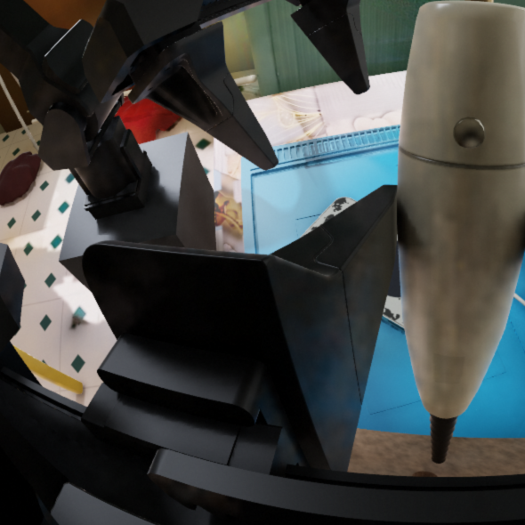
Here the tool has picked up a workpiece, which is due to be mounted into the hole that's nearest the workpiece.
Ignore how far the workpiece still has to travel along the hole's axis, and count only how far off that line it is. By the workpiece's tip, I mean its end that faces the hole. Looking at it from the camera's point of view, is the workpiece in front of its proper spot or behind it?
behind
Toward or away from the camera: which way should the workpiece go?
Toward the camera
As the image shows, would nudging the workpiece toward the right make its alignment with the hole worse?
Yes
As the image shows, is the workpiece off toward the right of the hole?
Yes
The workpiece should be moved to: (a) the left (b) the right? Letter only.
a
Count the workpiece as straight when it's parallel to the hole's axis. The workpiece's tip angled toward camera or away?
away
